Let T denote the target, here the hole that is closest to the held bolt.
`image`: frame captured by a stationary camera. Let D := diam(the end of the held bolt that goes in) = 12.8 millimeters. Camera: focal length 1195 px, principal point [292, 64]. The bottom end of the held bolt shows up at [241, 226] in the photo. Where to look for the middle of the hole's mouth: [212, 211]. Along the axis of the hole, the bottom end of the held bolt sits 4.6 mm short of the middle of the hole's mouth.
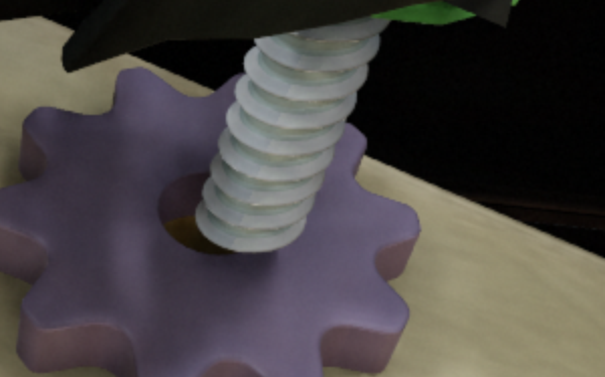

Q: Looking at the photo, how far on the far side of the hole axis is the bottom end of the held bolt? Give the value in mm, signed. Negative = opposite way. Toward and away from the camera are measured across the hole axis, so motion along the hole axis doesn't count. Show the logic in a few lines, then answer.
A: Leading end at [241, 226], hole at [212, 211]
Gap along the axis ≈ 4.6 mm
Pushed straight in, it lands at [233, 252]
Its miss has a component of 33.6 px to the near side
Scale that way ≈ 6.21 px/mm
Offset = 33.6 / 6.21 = 5.4 mm
Answer: -5.4
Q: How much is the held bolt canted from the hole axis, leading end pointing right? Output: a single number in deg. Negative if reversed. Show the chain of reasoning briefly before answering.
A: Leading end at [241, 226]
20 mm back along its center line: [284, 106]
If it were straight, that would be at [276, 102]
The difference has a component of 8.8 px right
At about 9.45 px/mm, that's 8.8 / 9.45 = 0.9 mm
Its top leans asin(0.9 / 20) = 3° that way, so its leading end points left
Answer: -3
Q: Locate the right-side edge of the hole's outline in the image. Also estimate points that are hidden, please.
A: [265, 225]
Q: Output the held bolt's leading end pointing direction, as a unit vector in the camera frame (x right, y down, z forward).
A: [-0.26, 0.72, 0.64]
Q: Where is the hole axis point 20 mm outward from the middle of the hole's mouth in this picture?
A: [243, 92]
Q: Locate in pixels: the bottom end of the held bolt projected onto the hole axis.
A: [219, 186]
